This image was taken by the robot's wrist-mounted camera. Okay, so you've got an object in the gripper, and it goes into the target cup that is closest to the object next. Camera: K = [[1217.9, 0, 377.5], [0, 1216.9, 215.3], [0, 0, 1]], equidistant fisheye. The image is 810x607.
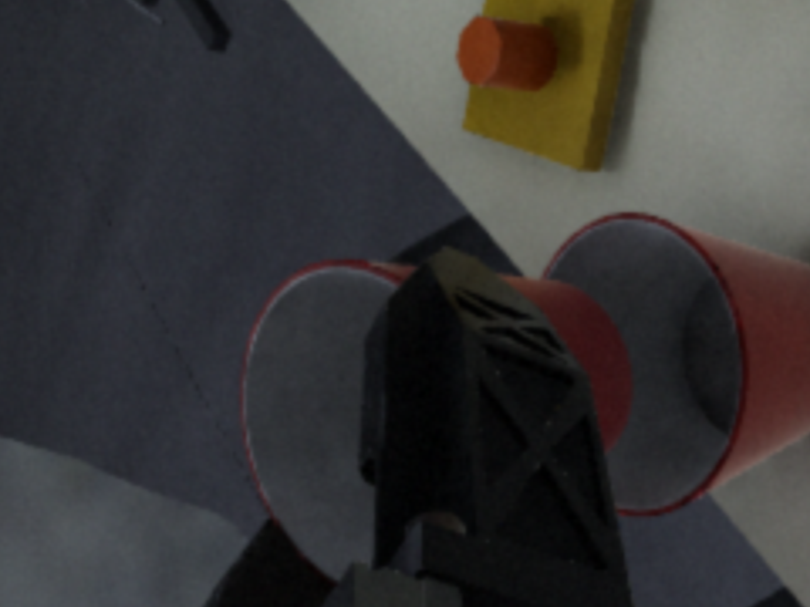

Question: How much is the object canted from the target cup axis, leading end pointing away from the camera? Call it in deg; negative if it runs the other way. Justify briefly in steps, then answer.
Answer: Leading end at (551, 375)
50 mm back along its center line: (354, 437)
If it were straight, that would be at (314, 397)
The difference has a component of 29.4 px closer to the camera
At about 3.54 px/mm, that's 29.4 / 3.54 = 8.3 mm
Its tail end leans asin(8.3 / 50) = 10° that way, so its leading end points farther from the camera
Answer: 10

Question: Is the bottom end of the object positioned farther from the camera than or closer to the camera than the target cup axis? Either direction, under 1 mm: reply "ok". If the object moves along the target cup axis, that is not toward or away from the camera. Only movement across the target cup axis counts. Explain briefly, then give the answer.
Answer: Leading end at (551, 375), target cup at (626, 365)
Gap along the axis ≈ 6.5 mm
Pushed straight in, it lands at (576, 373)
Its miss has a component of 49.7 px farther from the camera
Scale that way ≈ 3.95 px/mm
Offset = 49.7 / 3.95 = 12.6 mm
Answer: farther

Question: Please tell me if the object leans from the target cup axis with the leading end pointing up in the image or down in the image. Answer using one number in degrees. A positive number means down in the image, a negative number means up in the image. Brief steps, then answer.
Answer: Leading end at (551, 375)
50 mm back along its center line: (354, 437)
If it were straight, that would be at (314, 397)
The difference has a component of 42.1 px down in the image
At about 6.53 px/mm, that's 42.1 / 6.53 = 6.4 mm
Its tail end leans asin(6.4 / 50) = 7° that way, so its leading end points up in the image
Answer: -7

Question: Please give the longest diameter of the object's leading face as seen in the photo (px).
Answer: 196 px

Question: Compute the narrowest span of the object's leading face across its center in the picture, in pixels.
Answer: 155 px

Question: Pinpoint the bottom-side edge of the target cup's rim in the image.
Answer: (639, 508)

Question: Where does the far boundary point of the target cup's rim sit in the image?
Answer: (530, 375)

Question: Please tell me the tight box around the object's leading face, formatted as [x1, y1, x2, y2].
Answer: [475, 278, 634, 470]

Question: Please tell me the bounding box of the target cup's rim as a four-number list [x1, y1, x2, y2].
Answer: [530, 221, 736, 507]

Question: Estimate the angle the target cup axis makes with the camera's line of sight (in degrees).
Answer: 44°

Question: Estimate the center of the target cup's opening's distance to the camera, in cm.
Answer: 21.6 cm

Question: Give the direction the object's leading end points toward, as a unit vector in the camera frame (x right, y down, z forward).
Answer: [0.69, -0.09, 0.71]

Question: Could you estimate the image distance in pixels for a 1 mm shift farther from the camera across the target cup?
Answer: 4.1

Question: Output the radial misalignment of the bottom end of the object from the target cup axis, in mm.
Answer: 12.6 mm
